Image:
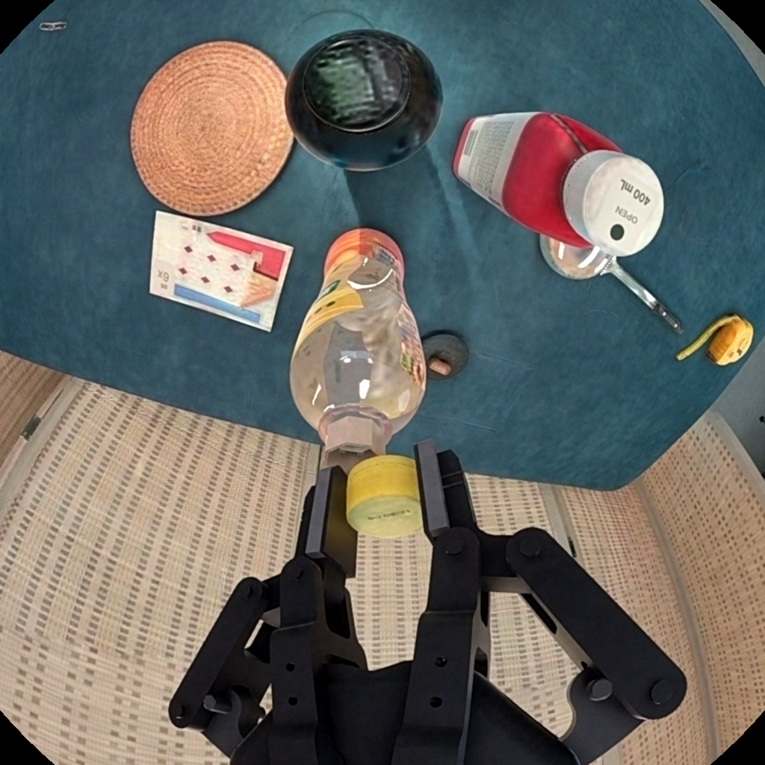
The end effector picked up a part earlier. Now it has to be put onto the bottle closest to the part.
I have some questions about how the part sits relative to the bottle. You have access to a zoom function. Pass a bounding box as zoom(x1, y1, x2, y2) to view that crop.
zoom(300, 410, 510, 620)
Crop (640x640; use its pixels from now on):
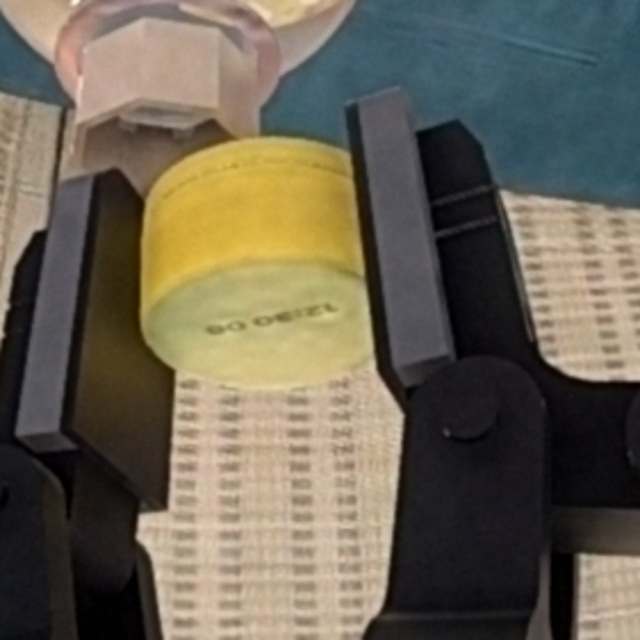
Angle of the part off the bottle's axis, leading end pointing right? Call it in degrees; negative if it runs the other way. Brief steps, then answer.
Leading end at [267, 215]
10 mm back along its center line: [270, 282]
If it were straight, that would be at [269, 285]
The difference has a component of 0.8 px right
At about 8.54 px/mm, that's 0.8 / 8.54 = 0.1 mm
Its tail end leans asin(0.1 / 10) = 1° that way, so its leading end points left
Answer: -1
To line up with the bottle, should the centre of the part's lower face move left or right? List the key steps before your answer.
Leading end at [267, 215], bottle at [162, 158]
Gap along the axis ≈ 8.8 mm
Pushed straight on, it lands at [265, 158]
Its miss has a component of 103.3 px right
Scale that way ≈ 7.81 px/mm
Offset = 103.3 / 7.81 = 13.2 mm
Answer: Left
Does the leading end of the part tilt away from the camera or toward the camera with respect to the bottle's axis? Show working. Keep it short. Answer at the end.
Leading end at [267, 215]
10 mm back along its center line: [270, 282]
If it were straight, that would be at [269, 285]
The difference has a component of 2.4 px toward the camera
At about 4.15 px/mm, that's 2.4 / 4.15 = 0.6 mm
Its tail end leans asin(0.6 / 10) = 3° that way, so its leading end points away from the camera
Answer: Away
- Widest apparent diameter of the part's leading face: 245 px
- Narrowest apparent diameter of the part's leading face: 145 px
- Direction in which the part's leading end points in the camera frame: [-0.03, -0.60, 0.80]
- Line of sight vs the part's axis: 53°
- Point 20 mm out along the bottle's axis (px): [156, 294]
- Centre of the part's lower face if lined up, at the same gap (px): [160, 215]
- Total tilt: 3°
